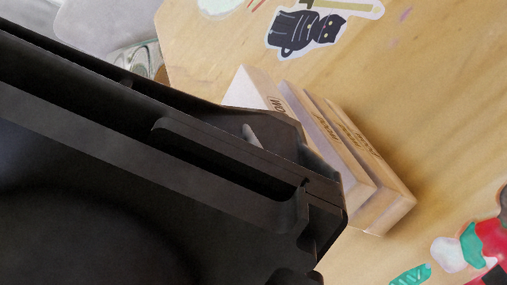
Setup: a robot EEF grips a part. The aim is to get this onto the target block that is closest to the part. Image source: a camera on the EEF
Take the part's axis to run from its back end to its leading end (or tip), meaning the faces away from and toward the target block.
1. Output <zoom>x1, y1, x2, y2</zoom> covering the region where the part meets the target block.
<zoom>180, 20, 440, 280</zoom>
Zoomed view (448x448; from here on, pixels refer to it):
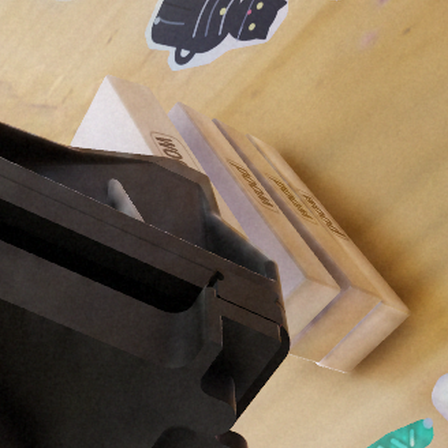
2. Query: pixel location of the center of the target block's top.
(204, 210)
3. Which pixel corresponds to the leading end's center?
(177, 201)
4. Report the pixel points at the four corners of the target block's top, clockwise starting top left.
(177, 97), (309, 276), (237, 349), (126, 162)
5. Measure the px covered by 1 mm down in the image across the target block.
3.8
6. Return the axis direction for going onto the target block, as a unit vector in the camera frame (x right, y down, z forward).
[0.72, 0.29, 0.63]
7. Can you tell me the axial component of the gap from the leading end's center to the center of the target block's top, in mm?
10 mm
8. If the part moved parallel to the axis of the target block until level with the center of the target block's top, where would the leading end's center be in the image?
(203, 212)
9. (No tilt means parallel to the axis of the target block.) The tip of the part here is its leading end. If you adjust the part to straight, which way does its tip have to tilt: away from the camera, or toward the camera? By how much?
Away from the camera, 6 degrees
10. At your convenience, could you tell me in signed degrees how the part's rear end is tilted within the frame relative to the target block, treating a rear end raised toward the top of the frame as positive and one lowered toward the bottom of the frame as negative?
-9°
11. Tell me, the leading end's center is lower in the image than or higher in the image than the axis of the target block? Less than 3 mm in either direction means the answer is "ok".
ok
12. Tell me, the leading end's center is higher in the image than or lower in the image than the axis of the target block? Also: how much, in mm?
lower, 1 mm
